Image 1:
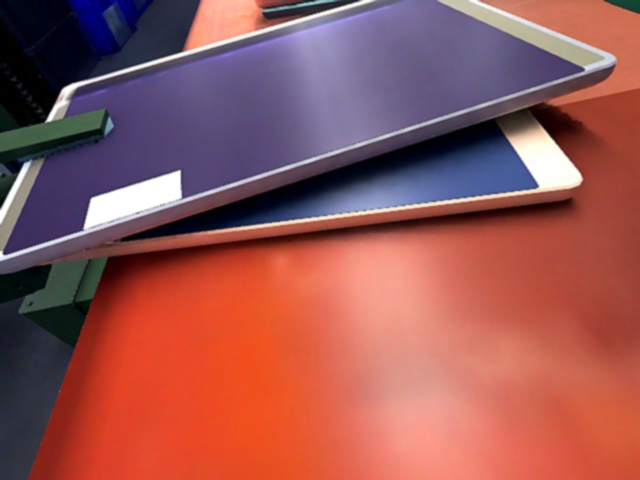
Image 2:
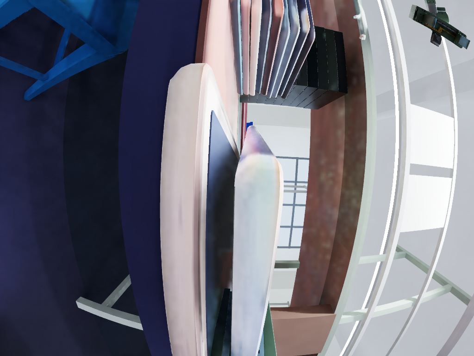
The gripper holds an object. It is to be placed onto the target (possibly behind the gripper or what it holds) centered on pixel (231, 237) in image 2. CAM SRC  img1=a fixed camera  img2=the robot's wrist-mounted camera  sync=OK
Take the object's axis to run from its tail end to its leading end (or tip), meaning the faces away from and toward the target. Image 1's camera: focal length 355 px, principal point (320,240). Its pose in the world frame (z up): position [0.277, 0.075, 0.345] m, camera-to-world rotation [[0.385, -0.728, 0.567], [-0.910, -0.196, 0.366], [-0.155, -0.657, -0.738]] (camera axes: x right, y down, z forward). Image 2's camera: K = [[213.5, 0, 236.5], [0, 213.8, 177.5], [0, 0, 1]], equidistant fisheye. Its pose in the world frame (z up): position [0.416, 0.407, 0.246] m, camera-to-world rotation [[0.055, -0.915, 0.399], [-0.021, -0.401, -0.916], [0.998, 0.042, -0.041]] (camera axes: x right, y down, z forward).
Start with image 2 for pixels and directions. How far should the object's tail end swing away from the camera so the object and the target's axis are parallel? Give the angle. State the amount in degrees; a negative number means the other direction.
0

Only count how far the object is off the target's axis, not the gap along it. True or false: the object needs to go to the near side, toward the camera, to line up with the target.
True

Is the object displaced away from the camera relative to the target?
Yes

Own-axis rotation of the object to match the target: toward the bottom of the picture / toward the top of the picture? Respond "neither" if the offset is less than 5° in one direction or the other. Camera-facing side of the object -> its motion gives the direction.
Up
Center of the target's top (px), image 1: (262,121)
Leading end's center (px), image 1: (282,94)
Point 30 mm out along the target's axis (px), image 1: (247,72)
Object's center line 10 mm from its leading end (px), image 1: (278,78)
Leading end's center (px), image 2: (242,223)
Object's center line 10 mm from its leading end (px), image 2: (252,223)
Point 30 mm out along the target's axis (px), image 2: (263,239)
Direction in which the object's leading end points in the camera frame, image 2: [-1.00, -0.04, 0.05]
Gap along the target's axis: 10 mm
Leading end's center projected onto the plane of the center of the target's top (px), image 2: (233,222)
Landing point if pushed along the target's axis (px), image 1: (285,108)

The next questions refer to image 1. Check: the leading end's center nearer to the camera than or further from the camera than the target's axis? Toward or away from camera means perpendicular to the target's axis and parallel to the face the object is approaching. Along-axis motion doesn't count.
Further

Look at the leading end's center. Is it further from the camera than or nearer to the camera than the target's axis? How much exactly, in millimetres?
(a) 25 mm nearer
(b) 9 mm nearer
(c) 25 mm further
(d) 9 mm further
d
